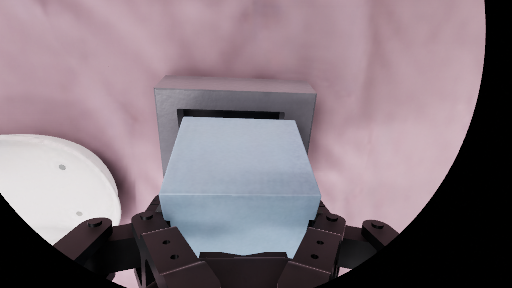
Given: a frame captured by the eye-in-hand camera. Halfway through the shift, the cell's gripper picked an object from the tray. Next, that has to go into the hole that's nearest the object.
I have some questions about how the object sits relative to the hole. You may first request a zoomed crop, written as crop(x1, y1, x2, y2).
crop(110, 38, 360, 288)
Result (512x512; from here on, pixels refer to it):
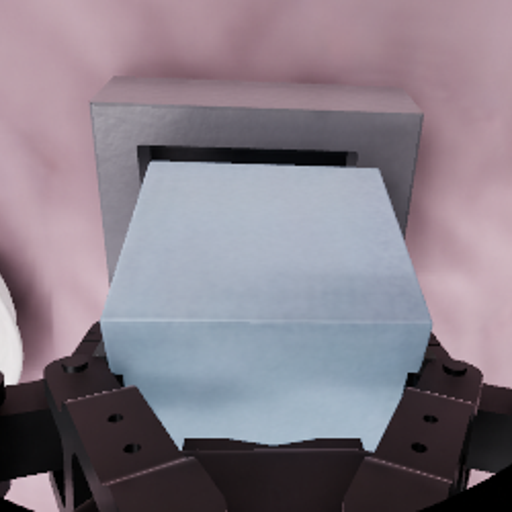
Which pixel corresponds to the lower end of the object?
(262, 255)
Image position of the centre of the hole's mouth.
(247, 245)
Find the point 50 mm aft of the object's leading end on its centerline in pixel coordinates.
(263, 369)
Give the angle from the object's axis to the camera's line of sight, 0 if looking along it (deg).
38 degrees
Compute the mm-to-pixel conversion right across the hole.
2.9
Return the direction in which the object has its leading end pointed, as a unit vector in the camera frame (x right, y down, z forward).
[-0.06, -0.56, 0.83]
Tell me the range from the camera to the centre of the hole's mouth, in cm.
20.5 cm
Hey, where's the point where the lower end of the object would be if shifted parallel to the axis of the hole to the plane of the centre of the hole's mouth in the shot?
(262, 246)
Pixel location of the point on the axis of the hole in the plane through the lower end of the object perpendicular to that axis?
(246, 254)
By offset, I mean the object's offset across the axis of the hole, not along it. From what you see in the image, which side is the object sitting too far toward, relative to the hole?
The right
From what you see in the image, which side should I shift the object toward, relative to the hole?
The left
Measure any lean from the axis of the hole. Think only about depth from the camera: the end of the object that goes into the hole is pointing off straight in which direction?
Toward the camera
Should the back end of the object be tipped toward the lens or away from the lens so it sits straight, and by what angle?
Toward the lens, 7°
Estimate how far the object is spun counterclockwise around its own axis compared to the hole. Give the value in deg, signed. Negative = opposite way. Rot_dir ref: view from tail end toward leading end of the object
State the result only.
-1
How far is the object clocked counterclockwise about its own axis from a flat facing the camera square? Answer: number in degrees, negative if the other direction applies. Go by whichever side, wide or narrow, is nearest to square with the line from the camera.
-3
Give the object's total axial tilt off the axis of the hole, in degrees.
7 degrees
